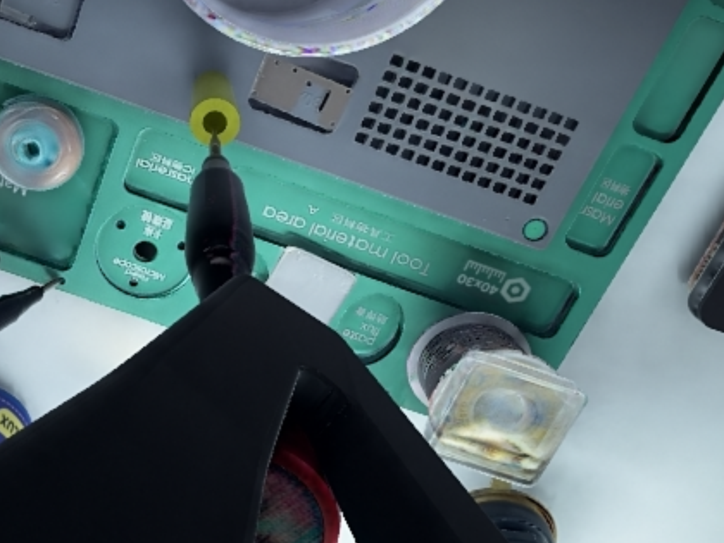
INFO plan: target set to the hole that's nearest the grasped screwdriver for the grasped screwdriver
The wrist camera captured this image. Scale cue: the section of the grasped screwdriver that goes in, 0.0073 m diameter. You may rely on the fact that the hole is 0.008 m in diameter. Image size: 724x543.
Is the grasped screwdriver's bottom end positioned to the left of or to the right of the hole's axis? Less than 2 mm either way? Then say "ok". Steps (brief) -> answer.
Leading end at (214, 130), hole at (214, 122)
Gap along the axis ≈ 3.2 mm
Pushed straight in, it lands at (214, 127)
Its miss has a component of 1.1 px to the left
Scale that way ≈ 3.11 px/mm
Offset = 1.1 / 3.11 = 0.4 mm
So: ok
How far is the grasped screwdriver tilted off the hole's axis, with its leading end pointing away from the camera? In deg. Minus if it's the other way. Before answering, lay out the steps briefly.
Leading end at (214, 130)
50 mm back along its center line: (217, 188)
If it were straight, that would be at (218, 190)
The difference has a component of 2.4 px nearer to the camera
At about 4.11 px/mm, that's 2.4 / 4.11 = 0.6 mm
Its tail end leans asin(0.6 / 50) = 1° that way, so its leading end points further from the camera
So: +1
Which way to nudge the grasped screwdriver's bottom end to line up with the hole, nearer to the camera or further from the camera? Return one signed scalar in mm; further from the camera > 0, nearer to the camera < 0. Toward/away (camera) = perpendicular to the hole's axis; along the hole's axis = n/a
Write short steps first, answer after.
Leading end at (214, 130), hole at (214, 122)
Gap along the axis ≈ 3.2 mm
Pushed straight in, it lands at (214, 127)
Its miss has a component of 5.1 px further from the camera
Scale that way ≈ 2.99 px/mm
Offset = 5.1 / 2.99 = 1.7 mm
So: -1.7
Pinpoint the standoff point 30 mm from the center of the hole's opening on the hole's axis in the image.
(217, 152)
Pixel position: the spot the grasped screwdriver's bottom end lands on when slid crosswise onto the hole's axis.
(215, 125)
